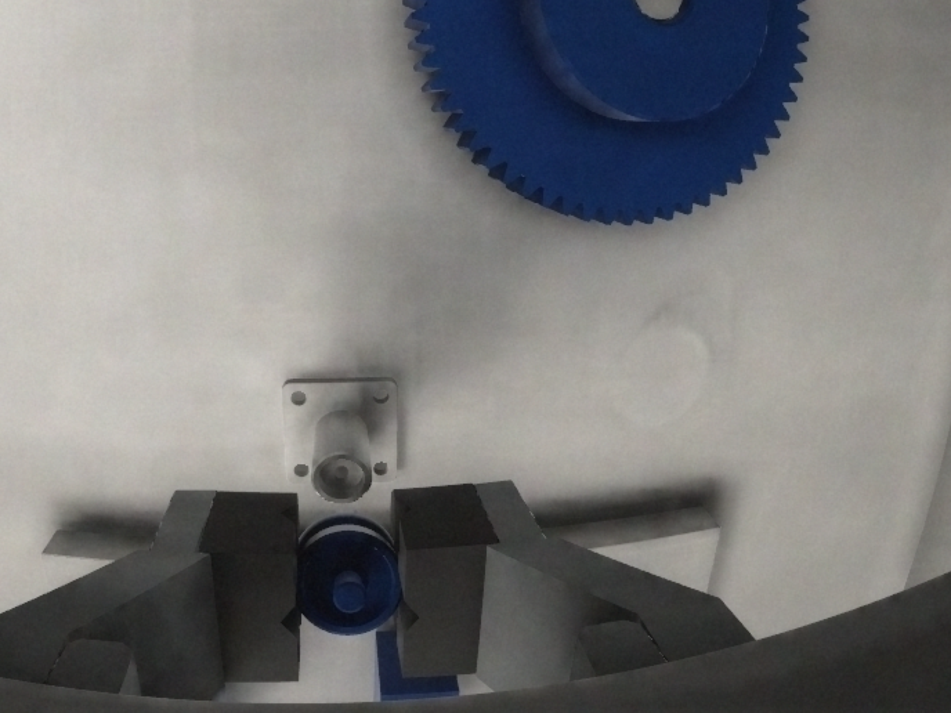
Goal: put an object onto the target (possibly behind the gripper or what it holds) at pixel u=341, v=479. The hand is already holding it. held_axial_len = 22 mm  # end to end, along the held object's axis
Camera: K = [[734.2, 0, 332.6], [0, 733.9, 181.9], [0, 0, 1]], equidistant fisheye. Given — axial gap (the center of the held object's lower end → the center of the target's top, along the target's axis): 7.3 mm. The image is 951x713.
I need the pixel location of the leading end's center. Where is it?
[345, 562]
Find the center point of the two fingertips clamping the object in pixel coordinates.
[344, 533]
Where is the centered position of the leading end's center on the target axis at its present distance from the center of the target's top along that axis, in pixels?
[342, 506]
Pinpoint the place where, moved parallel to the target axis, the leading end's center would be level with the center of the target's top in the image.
[344, 533]
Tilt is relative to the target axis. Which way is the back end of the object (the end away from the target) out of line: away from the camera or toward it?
Toward it
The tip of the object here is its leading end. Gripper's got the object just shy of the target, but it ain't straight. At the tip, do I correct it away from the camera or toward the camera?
Toward
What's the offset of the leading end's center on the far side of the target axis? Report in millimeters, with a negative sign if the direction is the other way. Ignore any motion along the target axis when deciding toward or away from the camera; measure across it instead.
9
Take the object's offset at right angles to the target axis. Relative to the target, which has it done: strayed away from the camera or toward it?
away
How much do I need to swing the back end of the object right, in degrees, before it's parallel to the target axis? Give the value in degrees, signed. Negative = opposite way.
-1
